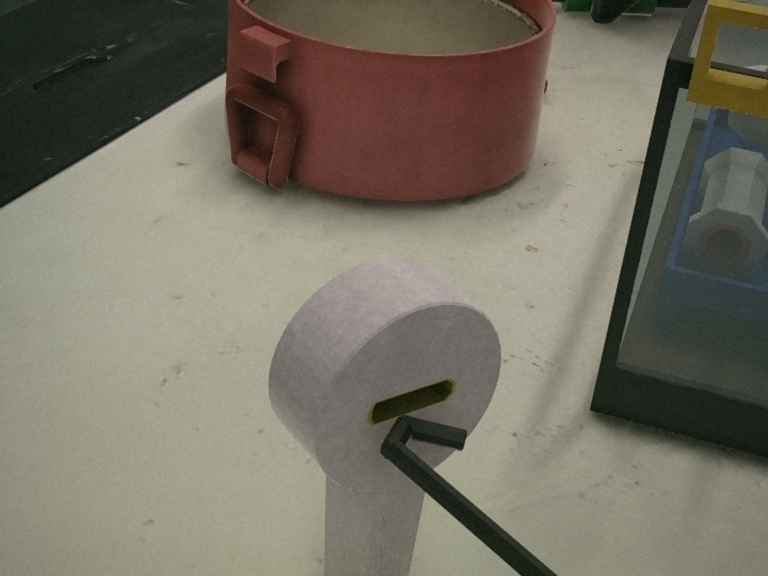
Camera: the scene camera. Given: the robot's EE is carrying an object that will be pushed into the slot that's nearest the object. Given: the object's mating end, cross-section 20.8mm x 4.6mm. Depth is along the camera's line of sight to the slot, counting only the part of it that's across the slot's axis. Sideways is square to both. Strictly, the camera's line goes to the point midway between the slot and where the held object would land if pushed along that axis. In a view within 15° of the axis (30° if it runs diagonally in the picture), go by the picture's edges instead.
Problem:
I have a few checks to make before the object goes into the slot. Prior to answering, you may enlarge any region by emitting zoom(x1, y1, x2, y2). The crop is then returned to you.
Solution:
zoom(240, 136, 680, 576)
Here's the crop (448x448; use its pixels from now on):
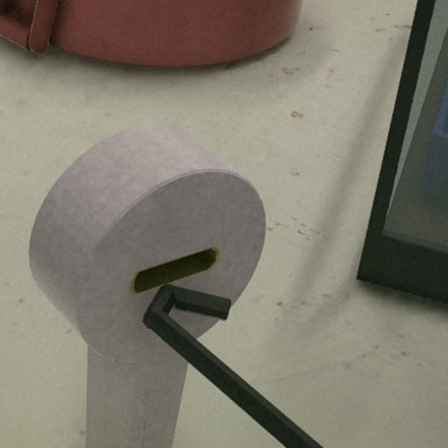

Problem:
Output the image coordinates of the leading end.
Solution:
x=159, y=290

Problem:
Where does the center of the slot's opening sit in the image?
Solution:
x=176, y=269

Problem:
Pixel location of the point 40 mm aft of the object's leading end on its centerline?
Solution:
x=289, y=398

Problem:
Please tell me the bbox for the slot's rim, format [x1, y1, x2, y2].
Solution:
[133, 249, 216, 293]

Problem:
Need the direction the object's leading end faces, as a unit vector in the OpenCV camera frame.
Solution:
[-0.63, -0.47, 0.62]

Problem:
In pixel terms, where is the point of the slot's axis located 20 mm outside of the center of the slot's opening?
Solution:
x=229, y=321

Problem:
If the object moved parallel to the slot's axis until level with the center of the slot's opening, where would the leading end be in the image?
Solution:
x=148, y=279

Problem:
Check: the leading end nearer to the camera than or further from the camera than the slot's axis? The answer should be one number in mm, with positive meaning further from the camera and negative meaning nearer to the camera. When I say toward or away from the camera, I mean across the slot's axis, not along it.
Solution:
-4.5

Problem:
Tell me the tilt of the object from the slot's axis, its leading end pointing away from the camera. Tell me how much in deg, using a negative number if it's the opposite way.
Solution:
-4.3

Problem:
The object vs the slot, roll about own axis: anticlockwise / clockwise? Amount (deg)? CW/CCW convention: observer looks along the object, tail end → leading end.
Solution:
clockwise, 6.4°

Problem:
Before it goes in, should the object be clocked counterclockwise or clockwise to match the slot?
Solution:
counterclockwise

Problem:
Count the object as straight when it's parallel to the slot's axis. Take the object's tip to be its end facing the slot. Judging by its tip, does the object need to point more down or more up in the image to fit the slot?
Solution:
up

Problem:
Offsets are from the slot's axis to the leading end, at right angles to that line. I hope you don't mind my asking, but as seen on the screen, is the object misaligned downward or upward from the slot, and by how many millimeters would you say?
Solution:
Downward, 5.6 mm

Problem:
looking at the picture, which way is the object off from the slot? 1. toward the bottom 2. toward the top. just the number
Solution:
1
